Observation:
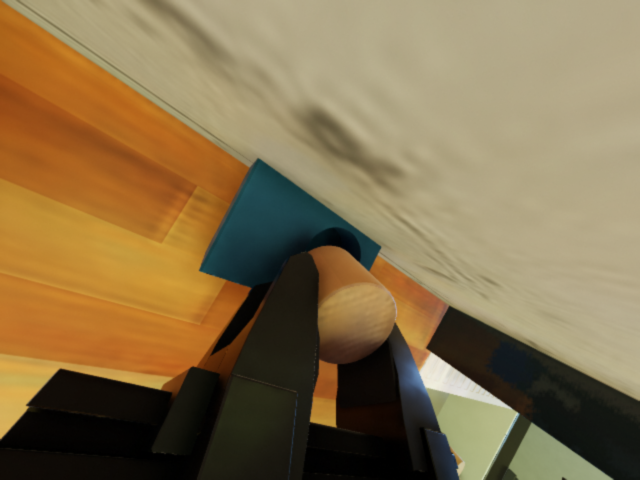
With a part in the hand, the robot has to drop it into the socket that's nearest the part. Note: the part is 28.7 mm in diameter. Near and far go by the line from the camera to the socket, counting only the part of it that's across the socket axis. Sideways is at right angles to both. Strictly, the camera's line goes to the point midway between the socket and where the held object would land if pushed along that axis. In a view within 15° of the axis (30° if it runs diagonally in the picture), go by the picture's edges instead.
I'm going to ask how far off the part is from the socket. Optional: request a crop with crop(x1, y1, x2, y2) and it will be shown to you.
crop(260, 190, 450, 380)
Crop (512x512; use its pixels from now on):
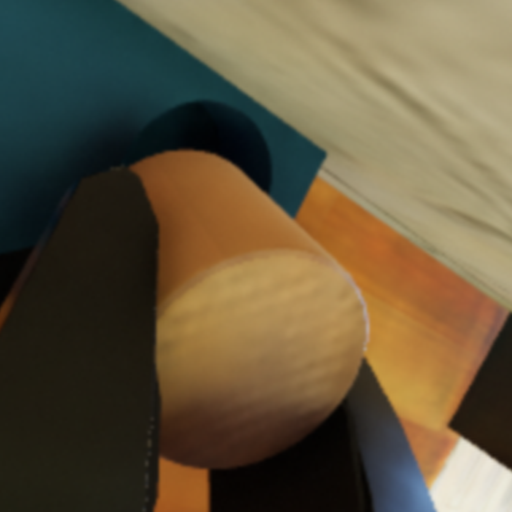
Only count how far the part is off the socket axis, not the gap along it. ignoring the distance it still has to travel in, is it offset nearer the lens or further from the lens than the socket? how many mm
nearer the lens, 2.1 mm
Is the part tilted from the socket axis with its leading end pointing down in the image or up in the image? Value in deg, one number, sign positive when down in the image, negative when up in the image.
-10
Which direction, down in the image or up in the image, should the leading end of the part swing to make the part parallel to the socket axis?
down
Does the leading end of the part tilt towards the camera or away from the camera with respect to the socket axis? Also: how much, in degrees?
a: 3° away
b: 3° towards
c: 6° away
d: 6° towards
a
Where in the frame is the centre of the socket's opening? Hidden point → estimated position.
(198, 188)
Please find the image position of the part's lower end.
(174, 235)
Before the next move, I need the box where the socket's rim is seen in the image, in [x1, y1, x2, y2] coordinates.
[114, 100, 271, 271]
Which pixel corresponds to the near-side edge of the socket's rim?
(134, 139)
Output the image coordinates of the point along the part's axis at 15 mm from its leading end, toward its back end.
(208, 291)
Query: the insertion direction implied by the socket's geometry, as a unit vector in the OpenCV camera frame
[-0.41, -0.20, 0.89]
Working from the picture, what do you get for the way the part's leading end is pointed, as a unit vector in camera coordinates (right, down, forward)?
[-0.27, -0.32, 0.91]
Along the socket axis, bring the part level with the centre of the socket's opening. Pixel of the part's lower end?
(160, 223)
